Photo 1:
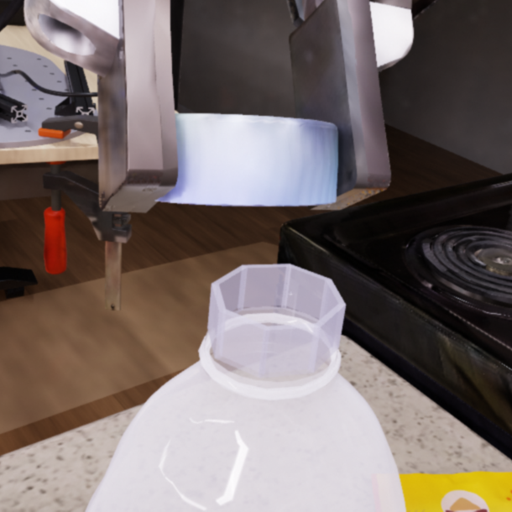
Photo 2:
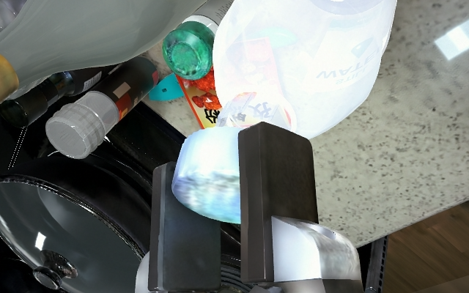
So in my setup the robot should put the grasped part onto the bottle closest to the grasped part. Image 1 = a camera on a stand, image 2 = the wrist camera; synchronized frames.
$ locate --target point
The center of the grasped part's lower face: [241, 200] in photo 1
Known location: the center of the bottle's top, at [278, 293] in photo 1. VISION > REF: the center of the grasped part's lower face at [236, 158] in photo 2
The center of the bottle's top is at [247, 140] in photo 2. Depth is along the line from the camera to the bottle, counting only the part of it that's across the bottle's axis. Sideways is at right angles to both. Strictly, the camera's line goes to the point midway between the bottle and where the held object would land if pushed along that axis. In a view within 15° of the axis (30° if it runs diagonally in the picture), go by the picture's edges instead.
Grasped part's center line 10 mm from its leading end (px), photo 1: [243, 143]
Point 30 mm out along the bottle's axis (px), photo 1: [296, 157]
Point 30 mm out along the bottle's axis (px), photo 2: [215, 197]
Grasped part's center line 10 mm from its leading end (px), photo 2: [230, 188]
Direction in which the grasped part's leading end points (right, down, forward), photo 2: [0.17, -0.82, 0.54]
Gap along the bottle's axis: 24.8 mm
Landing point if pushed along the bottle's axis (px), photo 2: [262, 113]
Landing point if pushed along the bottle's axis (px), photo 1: [229, 320]
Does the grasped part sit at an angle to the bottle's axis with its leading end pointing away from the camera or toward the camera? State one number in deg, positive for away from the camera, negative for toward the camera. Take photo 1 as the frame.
-19
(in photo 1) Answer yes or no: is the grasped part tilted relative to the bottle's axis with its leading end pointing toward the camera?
Yes
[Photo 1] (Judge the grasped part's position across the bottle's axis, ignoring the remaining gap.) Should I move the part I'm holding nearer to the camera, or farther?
I should move it farther.
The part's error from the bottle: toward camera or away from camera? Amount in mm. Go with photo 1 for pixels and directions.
Toward camera, 11.4 mm.
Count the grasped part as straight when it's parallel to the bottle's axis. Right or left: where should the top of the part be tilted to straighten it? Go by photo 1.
right
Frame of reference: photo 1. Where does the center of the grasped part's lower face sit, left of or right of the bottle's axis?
Left
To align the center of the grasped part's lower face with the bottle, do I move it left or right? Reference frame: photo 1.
Right
